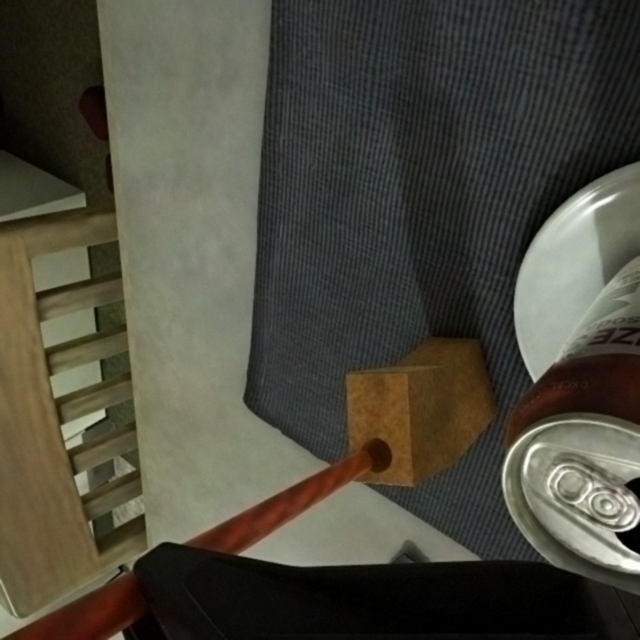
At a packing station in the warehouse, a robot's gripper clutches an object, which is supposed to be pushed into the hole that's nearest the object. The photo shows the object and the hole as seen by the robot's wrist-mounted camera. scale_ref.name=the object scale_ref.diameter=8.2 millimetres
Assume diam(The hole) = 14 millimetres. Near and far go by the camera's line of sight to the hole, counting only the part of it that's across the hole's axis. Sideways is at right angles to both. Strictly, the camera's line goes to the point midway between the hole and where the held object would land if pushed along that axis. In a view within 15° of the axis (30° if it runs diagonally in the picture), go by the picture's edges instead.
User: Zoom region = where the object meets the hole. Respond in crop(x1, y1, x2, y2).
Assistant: crop(330, 410, 430, 510)
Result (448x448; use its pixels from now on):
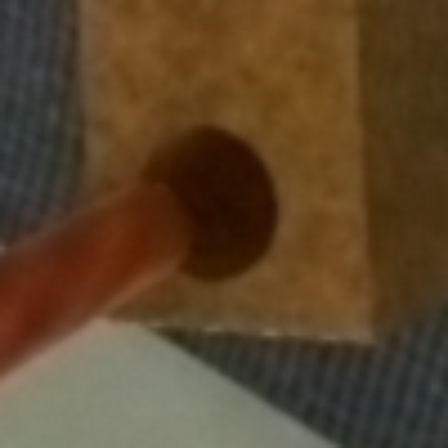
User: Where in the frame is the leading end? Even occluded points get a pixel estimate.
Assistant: [147, 228]
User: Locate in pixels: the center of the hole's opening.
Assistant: [206, 203]
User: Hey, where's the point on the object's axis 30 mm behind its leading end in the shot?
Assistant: [39, 292]
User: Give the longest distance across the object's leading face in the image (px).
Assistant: 95 px
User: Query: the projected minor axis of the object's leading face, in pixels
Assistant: 87 px
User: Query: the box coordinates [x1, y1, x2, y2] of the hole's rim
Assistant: [137, 125, 277, 281]
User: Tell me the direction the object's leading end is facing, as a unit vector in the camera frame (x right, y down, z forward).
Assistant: [0.35, 0.04, 0.94]
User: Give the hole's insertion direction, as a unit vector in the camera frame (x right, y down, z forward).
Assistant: [0.50, 0.01, 0.86]
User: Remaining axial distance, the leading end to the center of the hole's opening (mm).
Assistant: 7.9 mm
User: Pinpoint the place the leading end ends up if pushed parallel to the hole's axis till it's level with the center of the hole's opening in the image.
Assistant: [186, 213]
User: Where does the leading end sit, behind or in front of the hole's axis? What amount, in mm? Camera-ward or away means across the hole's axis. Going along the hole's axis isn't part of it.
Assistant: behind, 2.3 mm
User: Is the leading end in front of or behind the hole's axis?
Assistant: behind
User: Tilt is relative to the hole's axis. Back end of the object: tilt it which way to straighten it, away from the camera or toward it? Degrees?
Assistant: Away from the camera, 9.5°
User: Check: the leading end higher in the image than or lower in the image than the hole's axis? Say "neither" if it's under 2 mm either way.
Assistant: neither
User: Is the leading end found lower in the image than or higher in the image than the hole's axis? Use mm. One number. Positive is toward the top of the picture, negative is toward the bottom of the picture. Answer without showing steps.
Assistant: -0.2
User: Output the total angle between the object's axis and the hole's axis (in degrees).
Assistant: 9.9°
